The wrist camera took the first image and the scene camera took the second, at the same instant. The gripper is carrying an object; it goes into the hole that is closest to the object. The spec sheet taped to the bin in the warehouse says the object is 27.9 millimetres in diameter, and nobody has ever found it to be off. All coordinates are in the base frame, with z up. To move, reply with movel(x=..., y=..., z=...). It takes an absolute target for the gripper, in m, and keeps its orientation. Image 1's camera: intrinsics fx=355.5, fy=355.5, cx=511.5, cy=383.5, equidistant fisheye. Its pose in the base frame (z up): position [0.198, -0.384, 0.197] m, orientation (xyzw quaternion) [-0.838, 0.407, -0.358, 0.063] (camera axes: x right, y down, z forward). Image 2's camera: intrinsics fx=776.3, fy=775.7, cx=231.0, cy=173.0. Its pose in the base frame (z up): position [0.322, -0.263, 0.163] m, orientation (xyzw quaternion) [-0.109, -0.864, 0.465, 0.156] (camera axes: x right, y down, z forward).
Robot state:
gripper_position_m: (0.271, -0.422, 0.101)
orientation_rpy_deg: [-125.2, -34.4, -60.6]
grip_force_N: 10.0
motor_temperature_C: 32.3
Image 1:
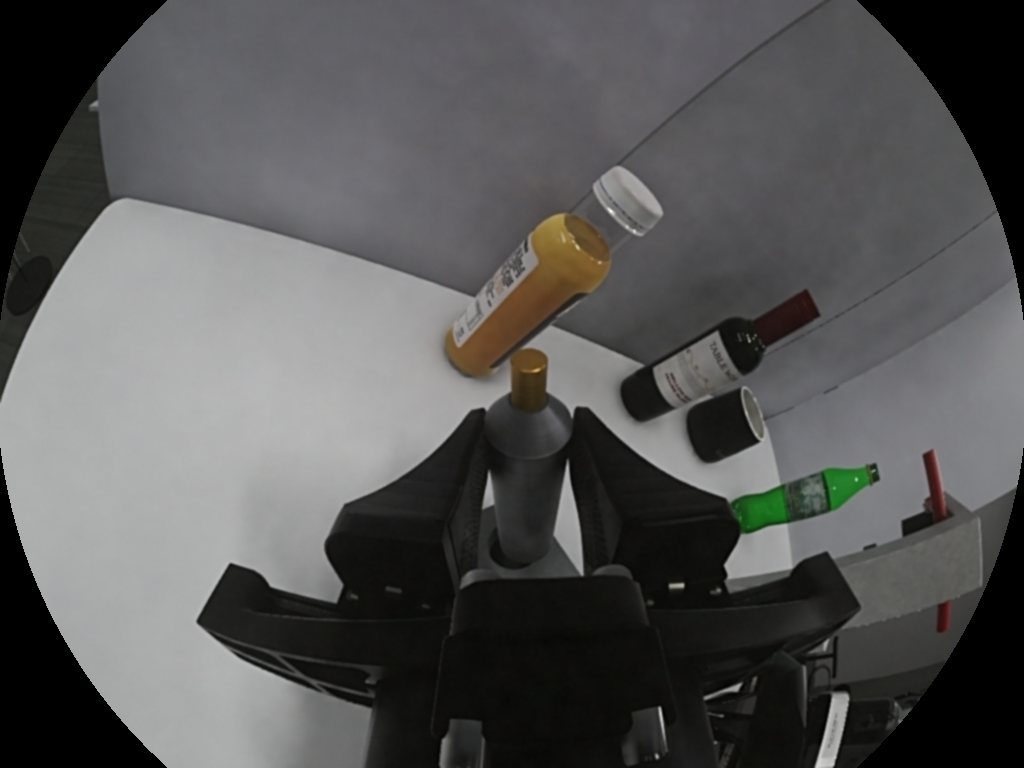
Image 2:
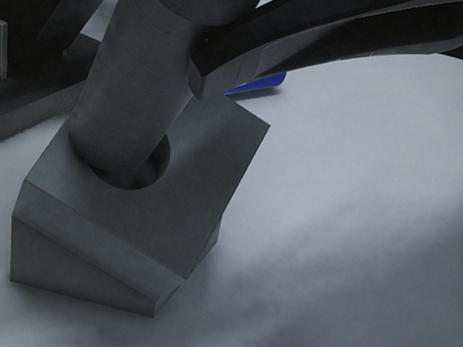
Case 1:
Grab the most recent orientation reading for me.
[-125.2, -34.4, -60.6]
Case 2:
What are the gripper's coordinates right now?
(0.271, -0.422, 0.101)
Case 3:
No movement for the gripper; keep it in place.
movel(x=0.271, y=-0.422, z=0.101)
